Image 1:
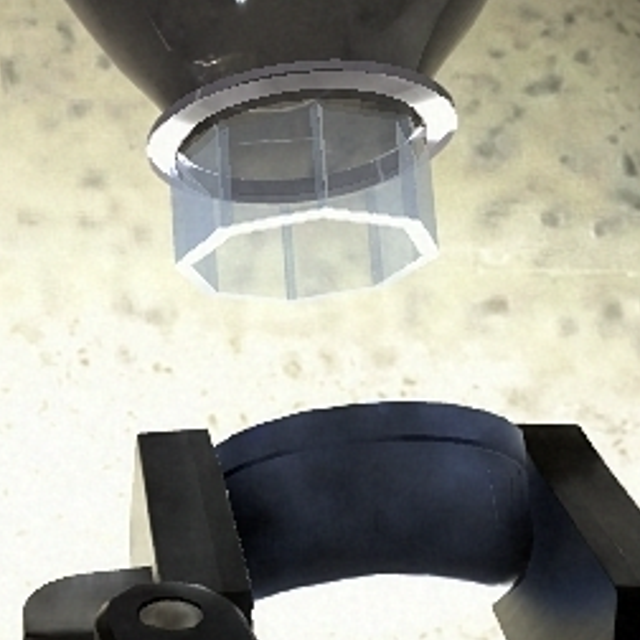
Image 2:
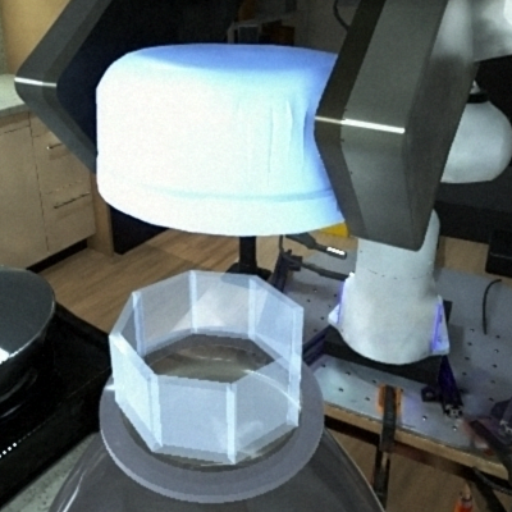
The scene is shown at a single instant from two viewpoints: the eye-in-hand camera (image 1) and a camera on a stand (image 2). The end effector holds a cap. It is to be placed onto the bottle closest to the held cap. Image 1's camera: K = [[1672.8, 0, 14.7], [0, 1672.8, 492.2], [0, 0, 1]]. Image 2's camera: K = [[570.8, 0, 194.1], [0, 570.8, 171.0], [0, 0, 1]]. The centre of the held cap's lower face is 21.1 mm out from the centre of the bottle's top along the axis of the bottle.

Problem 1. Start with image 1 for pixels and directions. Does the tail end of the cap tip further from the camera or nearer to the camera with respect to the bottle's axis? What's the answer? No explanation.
Nearer
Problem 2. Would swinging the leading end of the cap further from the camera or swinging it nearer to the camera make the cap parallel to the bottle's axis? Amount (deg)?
Nearer, 4°
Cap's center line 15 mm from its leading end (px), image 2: (238, 55)
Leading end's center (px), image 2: (233, 181)
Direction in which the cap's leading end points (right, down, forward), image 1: [-0.03, -0.95, 0.30]
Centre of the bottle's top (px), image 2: (208, 321)
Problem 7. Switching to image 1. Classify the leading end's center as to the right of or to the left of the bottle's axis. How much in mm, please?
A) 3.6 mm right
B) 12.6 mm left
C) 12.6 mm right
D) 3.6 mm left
A
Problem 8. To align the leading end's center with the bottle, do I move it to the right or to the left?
Left
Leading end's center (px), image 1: (356, 456)
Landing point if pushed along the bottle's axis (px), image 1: (342, 257)
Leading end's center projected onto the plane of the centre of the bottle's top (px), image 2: (234, 326)
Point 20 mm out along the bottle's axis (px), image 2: (205, 186)
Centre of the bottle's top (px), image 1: (307, 261)
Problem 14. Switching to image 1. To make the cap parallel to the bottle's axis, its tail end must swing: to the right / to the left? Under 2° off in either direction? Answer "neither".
neither
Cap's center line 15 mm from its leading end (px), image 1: (371, 602)
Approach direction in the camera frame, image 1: [-0.02, -0.97, 0.23]
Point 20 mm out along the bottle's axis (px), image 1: (319, 449)
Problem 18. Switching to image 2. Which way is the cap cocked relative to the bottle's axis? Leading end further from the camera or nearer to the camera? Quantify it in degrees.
Nearer, 3°
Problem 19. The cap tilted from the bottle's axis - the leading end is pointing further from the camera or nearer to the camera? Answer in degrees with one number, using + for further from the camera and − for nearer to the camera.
-3
